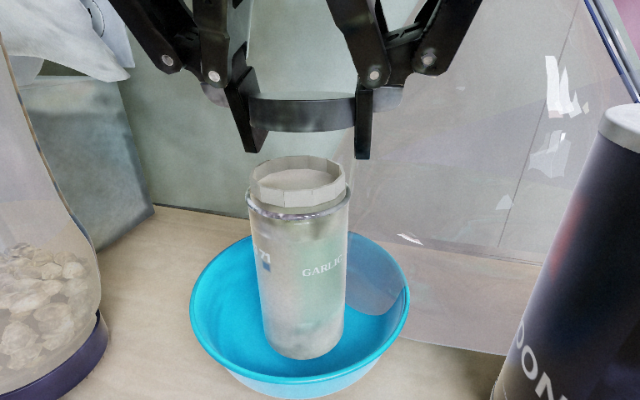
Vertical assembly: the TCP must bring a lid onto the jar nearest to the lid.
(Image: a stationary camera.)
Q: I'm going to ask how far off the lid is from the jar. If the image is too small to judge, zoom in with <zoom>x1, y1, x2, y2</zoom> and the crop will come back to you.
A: <zoom>220, 30, 390, 200</zoom>
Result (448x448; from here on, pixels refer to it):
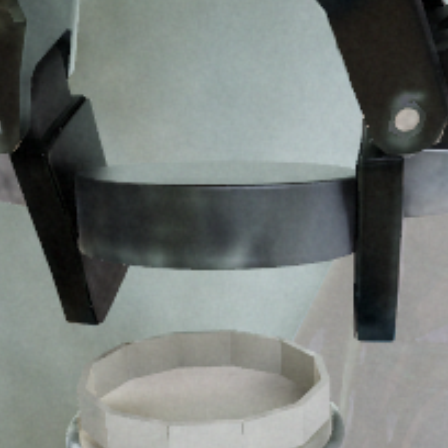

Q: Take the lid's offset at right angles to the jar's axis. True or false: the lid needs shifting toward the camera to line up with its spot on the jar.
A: True

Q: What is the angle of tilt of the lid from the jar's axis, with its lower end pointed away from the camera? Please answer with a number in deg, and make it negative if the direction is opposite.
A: -4

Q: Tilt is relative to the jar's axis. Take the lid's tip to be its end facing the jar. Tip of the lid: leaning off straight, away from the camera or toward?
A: Toward

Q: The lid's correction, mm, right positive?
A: -3.9 mm
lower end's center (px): (221, 243)
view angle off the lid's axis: 81 deg
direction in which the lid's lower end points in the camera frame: [0.00, 0.92, 0.39]
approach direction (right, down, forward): [0.01, 0.89, 0.46]
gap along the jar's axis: 18.9 mm
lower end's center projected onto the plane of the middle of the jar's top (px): (224, 343)
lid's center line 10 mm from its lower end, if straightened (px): (219, 185)
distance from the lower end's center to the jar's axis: 14.2 mm
